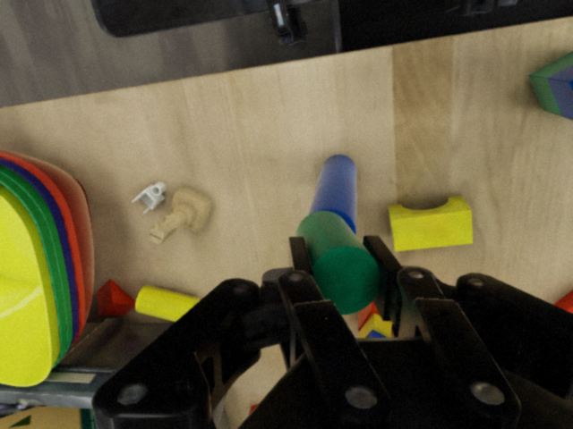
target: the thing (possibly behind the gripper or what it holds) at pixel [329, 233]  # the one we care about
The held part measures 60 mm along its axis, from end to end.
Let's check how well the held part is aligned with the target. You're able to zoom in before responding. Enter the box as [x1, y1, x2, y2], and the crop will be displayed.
[230, 170, 390, 330]
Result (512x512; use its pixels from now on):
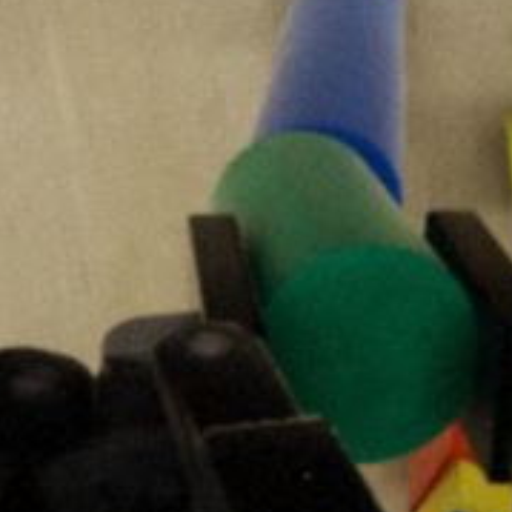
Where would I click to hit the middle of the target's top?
(317, 202)
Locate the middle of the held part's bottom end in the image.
(294, 212)
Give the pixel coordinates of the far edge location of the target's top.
(305, 273)
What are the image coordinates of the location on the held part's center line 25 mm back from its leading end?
(319, 262)
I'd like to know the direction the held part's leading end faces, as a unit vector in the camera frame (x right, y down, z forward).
[-0.06, -0.25, 0.97]
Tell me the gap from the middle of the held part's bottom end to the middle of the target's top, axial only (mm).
6.5 mm
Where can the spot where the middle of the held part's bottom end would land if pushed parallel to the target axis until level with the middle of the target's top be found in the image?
(298, 195)
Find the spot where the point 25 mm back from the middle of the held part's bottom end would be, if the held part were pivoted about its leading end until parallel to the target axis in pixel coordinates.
(280, 287)
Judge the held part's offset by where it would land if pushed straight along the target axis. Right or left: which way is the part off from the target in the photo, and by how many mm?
Left, 3.6 mm
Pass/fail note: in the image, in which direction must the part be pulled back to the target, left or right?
Right
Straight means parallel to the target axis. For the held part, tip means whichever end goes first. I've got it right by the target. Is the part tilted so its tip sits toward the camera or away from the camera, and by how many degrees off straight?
Tip away from the camera, 12°
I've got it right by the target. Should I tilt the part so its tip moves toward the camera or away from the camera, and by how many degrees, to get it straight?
Tip toward the camera, 12°
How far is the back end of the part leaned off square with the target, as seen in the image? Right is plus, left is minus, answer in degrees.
12°
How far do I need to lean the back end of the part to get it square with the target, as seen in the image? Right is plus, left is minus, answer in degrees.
-12°
